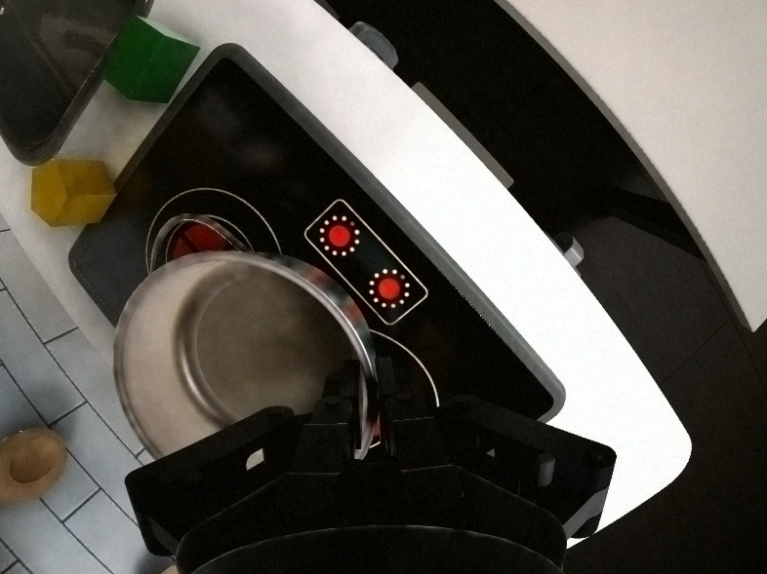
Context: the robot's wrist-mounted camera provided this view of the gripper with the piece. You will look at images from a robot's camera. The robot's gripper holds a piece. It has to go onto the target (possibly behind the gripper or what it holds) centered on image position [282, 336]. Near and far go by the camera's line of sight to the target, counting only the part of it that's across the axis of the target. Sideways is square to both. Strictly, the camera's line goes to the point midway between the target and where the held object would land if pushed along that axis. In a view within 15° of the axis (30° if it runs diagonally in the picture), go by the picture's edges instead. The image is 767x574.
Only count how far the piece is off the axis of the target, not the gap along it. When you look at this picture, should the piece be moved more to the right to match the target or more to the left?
left

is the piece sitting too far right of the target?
yes

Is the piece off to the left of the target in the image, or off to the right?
It's off to the right.

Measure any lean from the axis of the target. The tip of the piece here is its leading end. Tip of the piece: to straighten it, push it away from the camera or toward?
Toward

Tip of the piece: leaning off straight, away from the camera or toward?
Away
